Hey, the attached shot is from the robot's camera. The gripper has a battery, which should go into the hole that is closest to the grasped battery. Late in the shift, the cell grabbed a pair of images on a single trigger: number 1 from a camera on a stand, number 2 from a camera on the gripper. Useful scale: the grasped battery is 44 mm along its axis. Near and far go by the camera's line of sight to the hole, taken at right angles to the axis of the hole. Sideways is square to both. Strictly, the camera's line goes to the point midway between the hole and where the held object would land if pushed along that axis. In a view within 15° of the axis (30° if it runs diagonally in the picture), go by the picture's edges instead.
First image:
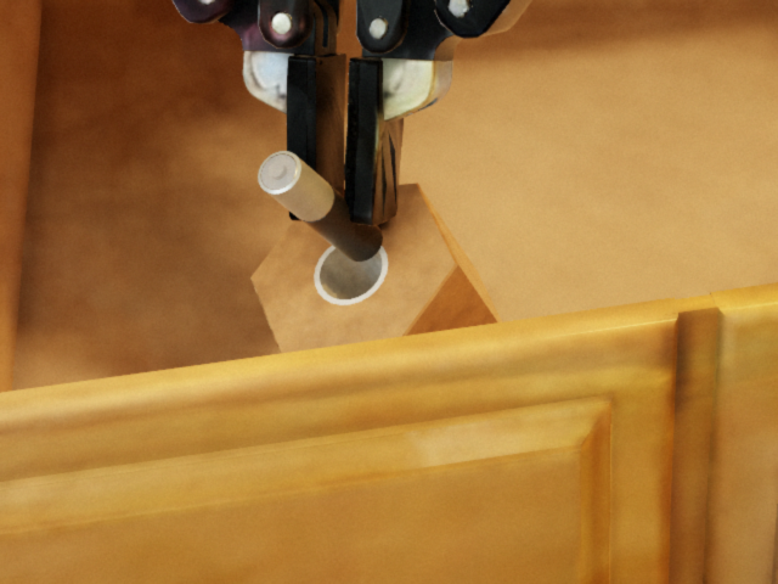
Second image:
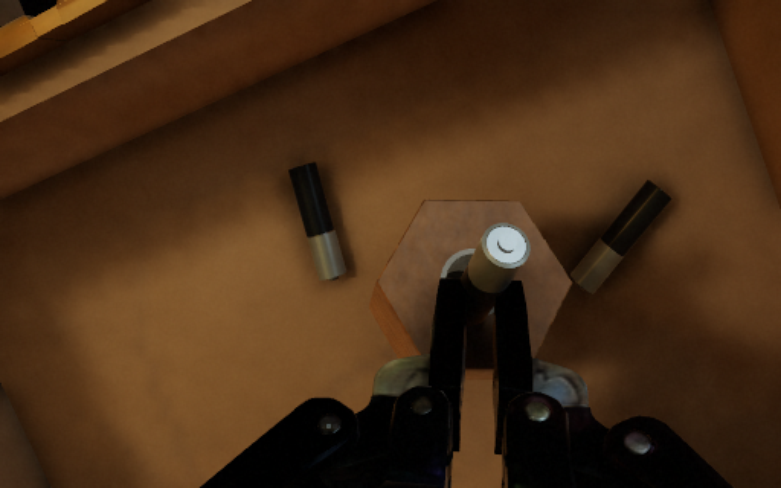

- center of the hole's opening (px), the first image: (350, 270)
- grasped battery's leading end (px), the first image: (363, 242)
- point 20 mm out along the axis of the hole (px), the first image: (316, 226)
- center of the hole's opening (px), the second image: (475, 282)
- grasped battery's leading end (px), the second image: (468, 307)
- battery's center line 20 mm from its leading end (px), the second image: (484, 281)
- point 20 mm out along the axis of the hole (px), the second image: (490, 266)
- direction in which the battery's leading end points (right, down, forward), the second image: [-0.10, 0.39, 0.92]
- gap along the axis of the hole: 0.0007 m
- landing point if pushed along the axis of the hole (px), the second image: (467, 307)
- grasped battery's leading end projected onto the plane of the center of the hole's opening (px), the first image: (364, 243)
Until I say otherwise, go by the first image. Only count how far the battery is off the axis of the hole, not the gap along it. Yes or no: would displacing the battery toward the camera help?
Yes
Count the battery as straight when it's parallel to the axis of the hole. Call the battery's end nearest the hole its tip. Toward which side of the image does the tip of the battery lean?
Right
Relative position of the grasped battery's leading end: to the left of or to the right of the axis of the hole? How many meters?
0.0063 m right
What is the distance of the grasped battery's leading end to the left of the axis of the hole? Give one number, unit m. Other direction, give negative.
-0.0063
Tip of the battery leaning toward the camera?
No
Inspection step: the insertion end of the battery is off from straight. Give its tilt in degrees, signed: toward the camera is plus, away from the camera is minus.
-6°
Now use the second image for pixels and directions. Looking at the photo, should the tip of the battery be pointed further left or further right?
It should be pointed further right.
